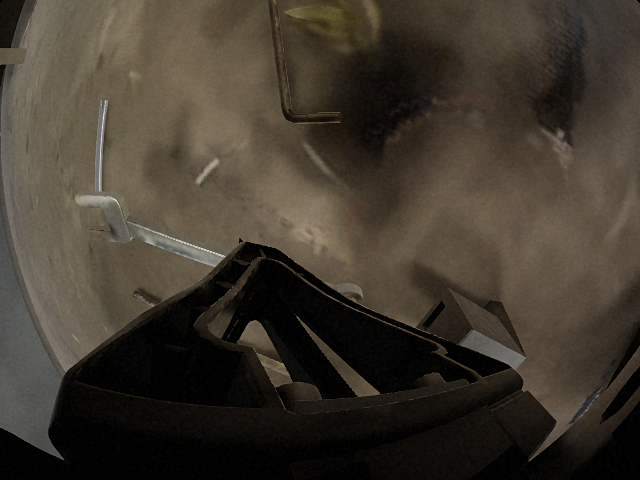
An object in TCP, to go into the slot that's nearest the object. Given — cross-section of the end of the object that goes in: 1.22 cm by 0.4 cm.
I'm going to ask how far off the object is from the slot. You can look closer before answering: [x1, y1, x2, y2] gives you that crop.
[310, 270, 470, 430]
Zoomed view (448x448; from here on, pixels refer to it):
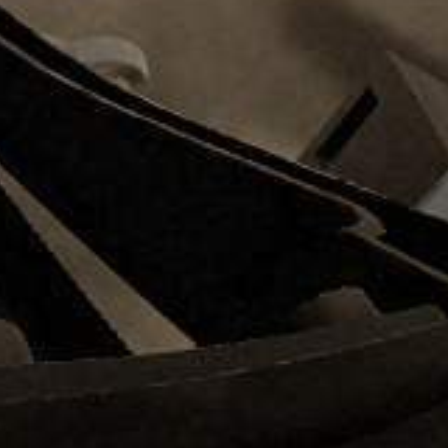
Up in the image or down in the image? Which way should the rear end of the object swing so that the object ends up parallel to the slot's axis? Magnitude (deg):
up, 10°
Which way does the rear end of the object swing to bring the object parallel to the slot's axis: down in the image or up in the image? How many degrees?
up, 10°
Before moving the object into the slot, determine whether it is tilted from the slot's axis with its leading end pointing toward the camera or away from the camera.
away
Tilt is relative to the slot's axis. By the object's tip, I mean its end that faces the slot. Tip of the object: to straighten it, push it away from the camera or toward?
Toward
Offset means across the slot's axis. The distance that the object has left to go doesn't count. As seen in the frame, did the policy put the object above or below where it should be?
Below
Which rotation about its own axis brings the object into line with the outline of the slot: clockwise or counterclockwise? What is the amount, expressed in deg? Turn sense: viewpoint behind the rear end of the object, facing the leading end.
counterclockwise, 15°
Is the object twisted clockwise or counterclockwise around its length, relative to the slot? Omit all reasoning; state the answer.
clockwise
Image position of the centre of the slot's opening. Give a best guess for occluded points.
(345, 129)
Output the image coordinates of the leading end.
(141, 90)
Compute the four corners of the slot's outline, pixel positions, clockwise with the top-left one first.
(369, 84), (379, 102), (321, 173), (314, 153)
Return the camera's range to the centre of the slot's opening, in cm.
11.3 cm
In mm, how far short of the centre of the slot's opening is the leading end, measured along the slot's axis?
29.8 mm
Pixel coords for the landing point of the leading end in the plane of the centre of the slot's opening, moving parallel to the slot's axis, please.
(316, 178)
